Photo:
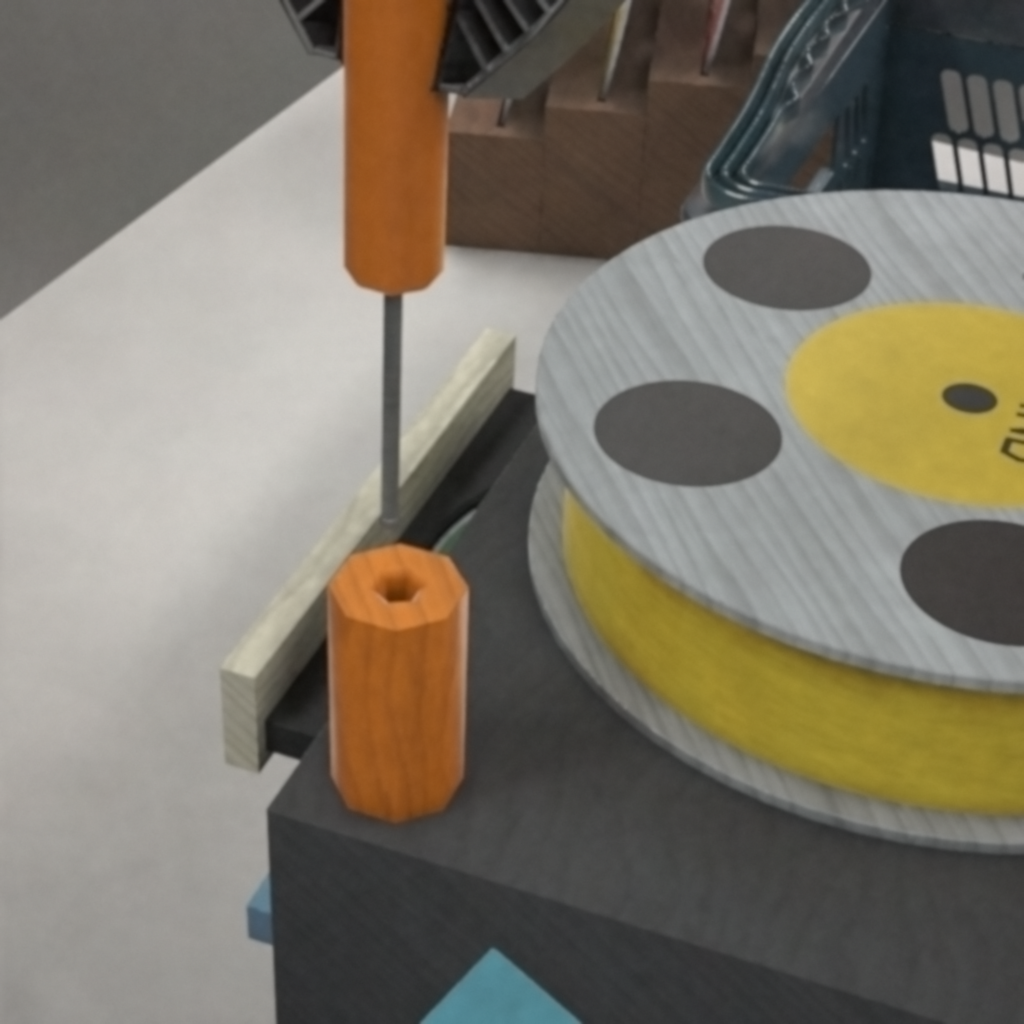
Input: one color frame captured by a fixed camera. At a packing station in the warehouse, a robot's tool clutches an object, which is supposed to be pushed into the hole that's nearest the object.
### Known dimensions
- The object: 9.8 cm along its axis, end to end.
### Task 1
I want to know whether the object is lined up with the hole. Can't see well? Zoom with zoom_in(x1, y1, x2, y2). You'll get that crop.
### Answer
zoom_in(230, 350, 530, 650)
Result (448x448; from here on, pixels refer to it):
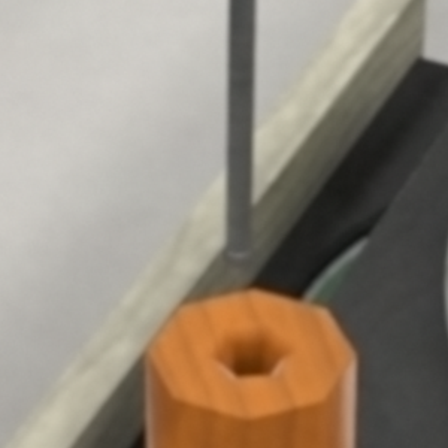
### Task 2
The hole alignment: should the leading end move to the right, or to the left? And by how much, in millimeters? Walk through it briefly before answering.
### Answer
Leading end at [238, 266], hole at [250, 351]
Gap along the axis ≈ 14.6 mm
Pushed straight in, it lands at [238, 369]
Its miss has a component of 12.7 px to the left
Scale that way ≈ 8.88 px/mm
Offset = 12.7 / 8.88 = 1.4 mm
Answer: 1.4 mm right
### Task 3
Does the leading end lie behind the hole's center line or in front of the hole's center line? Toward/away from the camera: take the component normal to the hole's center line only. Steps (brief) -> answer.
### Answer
Leading end at [238, 266], hole at [250, 351]
Gap along the axis ≈ 14.6 mm
Pushed straight in, it lands at [238, 369]
Its miss has a component of 18.0 px toward the viewer
Scale that way ≈ 5.53 px/mm
Offset = 18.0 / 5.53 = 3.3 mm
Answer: In front
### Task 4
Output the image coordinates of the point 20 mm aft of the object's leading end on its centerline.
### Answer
[240, 115]
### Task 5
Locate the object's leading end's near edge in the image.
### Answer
[238, 275]
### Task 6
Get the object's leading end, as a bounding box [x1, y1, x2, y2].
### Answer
[222, 256, 254, 275]
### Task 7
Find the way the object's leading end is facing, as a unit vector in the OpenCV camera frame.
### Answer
[-0.05, 0.81, 0.59]
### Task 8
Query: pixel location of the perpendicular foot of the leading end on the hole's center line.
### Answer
[251, 248]
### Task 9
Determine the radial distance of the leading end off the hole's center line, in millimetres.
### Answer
3.6
